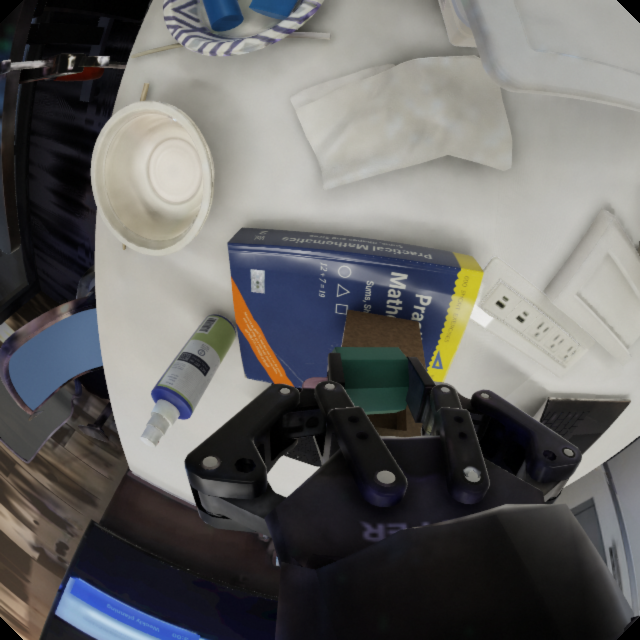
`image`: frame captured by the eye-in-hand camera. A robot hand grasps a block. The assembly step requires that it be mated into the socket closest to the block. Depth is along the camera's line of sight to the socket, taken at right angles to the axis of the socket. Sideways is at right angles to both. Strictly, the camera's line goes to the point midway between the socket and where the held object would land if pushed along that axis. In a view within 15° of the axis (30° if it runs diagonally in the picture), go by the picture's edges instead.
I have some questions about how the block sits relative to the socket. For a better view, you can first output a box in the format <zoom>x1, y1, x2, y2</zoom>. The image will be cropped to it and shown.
<zoom>250, 310, 460, 520</zoom>
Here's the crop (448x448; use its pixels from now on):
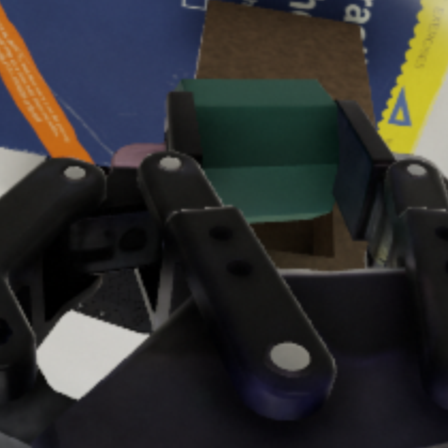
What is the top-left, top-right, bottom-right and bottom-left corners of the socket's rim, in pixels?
[211, 143], [330, 162], [334, 258], [199, 239]
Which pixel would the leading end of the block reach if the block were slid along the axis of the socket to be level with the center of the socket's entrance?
[231, 229]
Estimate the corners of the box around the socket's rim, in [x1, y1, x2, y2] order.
[199, 143, 334, 258]
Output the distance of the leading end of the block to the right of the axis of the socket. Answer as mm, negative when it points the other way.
-8.2
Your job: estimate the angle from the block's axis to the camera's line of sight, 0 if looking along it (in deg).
54
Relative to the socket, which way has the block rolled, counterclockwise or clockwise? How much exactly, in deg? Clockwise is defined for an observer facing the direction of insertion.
15 degrees counterclockwise
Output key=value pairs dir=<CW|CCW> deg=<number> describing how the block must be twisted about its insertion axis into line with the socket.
dir=CW deg=15
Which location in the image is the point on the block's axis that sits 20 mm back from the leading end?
[249, 149]
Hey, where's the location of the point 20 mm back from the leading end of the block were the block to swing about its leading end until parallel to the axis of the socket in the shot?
[252, 162]
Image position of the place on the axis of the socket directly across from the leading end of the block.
[278, 176]
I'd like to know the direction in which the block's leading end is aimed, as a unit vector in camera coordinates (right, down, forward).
[-0.08, 0.93, 0.35]
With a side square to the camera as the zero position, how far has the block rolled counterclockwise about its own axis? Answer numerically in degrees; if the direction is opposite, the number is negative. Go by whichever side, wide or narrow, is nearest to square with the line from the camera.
+21
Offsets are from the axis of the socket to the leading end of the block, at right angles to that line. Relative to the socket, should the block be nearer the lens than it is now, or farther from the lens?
Farther
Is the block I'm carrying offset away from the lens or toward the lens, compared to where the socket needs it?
It's offset toward the lens.
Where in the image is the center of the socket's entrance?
[270, 198]
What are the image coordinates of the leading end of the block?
[238, 206]
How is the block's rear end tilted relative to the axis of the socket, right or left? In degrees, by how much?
6 degrees left
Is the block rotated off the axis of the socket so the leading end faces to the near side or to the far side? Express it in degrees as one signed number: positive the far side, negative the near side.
-15
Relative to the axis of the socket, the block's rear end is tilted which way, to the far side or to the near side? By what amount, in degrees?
15 degrees to the far side
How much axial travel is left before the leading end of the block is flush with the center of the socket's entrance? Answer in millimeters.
11.6 mm
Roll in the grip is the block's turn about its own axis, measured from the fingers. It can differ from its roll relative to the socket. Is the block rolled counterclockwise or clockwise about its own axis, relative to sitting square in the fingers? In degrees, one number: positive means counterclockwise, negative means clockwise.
+8
